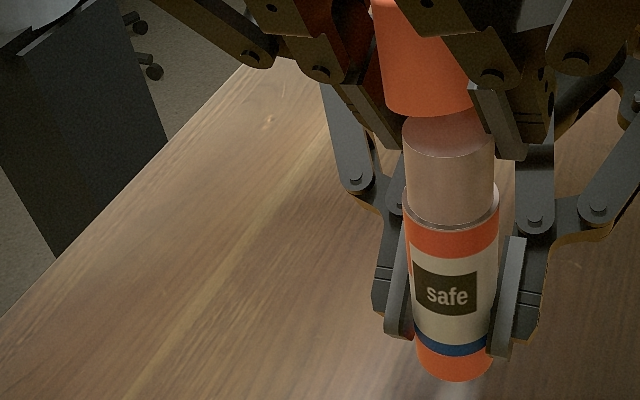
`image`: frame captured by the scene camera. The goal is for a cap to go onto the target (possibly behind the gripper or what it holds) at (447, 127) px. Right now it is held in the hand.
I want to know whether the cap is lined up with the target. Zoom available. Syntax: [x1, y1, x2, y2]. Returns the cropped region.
[320, 0, 540, 220]
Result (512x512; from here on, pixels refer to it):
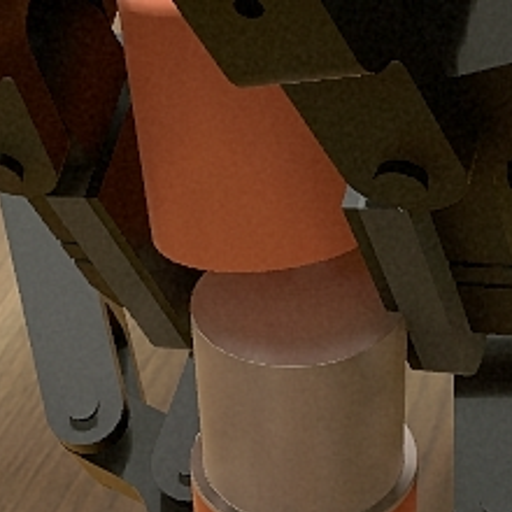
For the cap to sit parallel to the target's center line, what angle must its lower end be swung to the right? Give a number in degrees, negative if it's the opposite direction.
-3.8
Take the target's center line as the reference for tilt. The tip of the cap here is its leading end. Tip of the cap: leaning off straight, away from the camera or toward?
Toward
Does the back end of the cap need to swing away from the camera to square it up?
No
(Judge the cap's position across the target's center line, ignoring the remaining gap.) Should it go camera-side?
Yes.
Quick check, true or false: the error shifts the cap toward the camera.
False
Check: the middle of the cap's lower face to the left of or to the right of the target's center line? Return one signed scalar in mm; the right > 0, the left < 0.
-2.4
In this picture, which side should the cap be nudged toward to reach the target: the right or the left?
It should be nudged toward the right.
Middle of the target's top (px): (297,297)
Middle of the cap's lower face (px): (272,219)
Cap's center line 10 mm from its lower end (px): (262,134)
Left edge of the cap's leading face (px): (152,234)
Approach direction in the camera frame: [0.15, 0.73, 0.66]
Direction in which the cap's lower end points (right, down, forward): [0.19, 0.84, 0.50]
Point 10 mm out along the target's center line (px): (294,222)
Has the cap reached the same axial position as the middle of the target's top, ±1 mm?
No
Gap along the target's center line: 6.5 mm
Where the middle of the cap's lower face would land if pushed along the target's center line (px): (274,266)
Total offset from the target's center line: 6.6 mm
